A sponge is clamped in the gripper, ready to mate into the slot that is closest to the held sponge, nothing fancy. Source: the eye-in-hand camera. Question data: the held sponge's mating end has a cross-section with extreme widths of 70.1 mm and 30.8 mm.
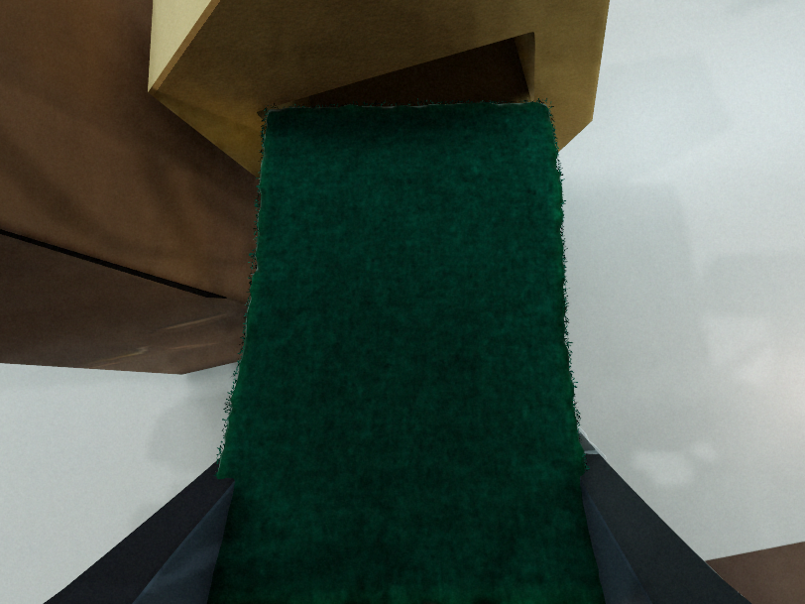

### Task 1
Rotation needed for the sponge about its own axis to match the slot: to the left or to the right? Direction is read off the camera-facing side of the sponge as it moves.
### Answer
left
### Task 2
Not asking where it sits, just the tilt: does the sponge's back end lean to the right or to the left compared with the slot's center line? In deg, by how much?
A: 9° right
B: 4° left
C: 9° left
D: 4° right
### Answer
C
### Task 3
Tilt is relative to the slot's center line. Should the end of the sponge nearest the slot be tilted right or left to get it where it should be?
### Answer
left
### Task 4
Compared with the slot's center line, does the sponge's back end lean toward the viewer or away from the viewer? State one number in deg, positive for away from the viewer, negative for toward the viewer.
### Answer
-1
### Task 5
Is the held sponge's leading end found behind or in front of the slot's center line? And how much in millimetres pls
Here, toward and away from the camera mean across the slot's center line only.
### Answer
0.0 mm
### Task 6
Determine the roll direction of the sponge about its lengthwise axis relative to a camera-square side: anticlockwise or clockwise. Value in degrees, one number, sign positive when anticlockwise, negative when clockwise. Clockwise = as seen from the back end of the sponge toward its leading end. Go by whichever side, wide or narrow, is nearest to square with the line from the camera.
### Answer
6
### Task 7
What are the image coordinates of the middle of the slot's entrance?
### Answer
(407, 110)
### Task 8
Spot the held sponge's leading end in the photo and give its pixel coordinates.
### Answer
(413, 134)
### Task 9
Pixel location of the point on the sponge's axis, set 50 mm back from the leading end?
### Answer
(409, 318)
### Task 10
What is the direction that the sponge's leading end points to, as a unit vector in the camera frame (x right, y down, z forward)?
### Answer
[-0.01, -0.93, 0.37]
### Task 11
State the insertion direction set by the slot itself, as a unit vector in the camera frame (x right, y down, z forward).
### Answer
[-0.17, -0.92, 0.35]
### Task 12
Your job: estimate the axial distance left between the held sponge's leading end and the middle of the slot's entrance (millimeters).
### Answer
7.7 mm
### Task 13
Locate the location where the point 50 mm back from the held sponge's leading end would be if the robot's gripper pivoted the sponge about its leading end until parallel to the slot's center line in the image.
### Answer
(444, 316)
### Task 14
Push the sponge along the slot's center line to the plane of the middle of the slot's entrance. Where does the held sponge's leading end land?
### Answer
(408, 110)
